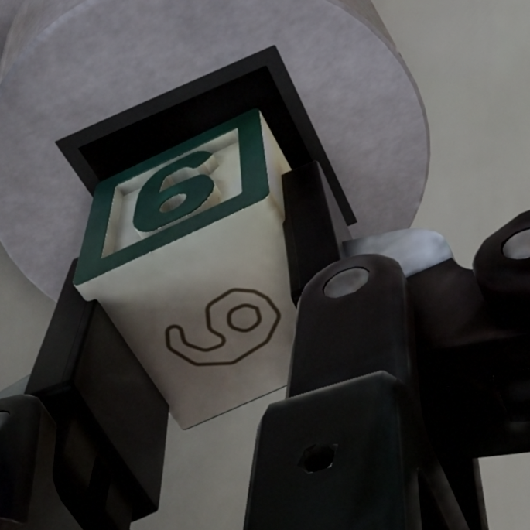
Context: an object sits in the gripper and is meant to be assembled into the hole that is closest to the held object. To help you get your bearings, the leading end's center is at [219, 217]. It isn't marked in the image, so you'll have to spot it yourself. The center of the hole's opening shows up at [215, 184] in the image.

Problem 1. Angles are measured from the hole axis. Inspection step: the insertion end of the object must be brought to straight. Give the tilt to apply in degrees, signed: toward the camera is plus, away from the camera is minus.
7.0°

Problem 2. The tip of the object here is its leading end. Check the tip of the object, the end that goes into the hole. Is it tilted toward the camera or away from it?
Away from it

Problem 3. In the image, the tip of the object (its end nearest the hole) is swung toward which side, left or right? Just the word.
right

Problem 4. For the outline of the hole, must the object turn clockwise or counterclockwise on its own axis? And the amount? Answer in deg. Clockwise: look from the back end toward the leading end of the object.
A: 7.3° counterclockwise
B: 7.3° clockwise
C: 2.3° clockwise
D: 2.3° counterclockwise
C

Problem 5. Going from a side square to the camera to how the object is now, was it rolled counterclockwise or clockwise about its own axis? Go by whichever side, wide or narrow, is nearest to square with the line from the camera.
Counterclockwise

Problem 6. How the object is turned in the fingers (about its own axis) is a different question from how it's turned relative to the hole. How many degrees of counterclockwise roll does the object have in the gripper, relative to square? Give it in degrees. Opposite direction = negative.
2.3

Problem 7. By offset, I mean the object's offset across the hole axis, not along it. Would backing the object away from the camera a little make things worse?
Yes

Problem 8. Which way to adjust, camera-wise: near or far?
Near.
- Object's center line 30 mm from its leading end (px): [223, 322]
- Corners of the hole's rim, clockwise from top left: [76, 147], [266, 65], [339, 217], [172, 287]
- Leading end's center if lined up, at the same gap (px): [217, 198]
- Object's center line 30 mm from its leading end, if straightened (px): [236, 340]
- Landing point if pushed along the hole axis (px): [217, 203]
